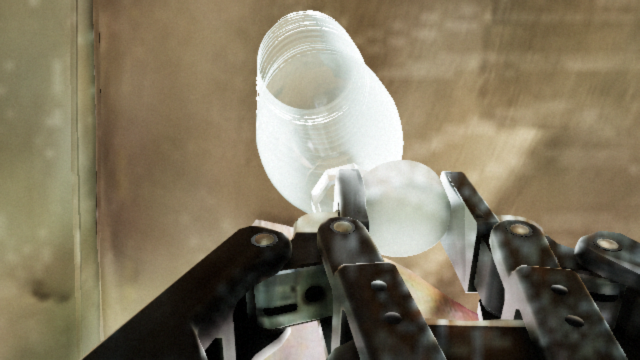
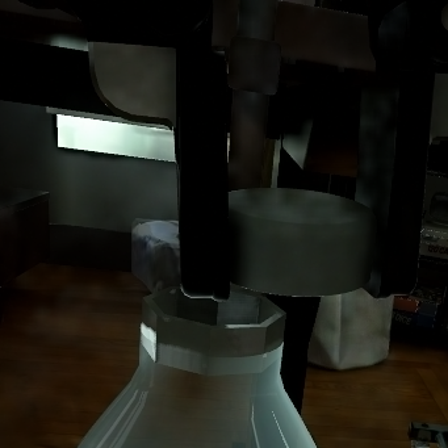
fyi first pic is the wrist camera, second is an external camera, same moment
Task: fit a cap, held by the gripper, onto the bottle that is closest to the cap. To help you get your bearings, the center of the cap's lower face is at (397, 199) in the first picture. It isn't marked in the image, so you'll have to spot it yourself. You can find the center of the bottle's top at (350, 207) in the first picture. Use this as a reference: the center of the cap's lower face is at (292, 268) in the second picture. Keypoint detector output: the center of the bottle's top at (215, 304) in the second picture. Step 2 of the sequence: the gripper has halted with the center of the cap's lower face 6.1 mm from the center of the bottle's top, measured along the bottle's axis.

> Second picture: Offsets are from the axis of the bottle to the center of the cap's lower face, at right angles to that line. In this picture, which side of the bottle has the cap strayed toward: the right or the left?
It has strayed toward the right.
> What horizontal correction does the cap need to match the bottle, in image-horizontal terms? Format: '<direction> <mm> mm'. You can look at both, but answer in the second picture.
left 13.0 mm
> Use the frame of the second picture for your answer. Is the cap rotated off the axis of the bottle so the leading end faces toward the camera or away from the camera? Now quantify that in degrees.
away, 5°
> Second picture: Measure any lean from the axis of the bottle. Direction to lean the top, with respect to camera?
Away from the camera.
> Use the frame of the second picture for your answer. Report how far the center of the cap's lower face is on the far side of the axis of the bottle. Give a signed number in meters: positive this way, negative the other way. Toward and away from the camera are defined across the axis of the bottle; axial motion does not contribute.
0.0081
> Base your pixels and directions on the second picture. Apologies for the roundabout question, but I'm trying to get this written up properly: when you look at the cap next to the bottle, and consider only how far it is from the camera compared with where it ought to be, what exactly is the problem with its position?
It's too far from the camera
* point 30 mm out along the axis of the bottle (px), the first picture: (365, 261)
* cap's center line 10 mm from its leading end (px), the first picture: (402, 217)
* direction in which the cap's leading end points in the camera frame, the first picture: [-0.03, -0.53, 0.85]
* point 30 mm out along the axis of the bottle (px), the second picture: (227, 123)
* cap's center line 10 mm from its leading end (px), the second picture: (295, 215)
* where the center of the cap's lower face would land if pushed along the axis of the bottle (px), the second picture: (288, 299)
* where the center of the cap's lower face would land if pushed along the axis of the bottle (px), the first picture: (393, 190)
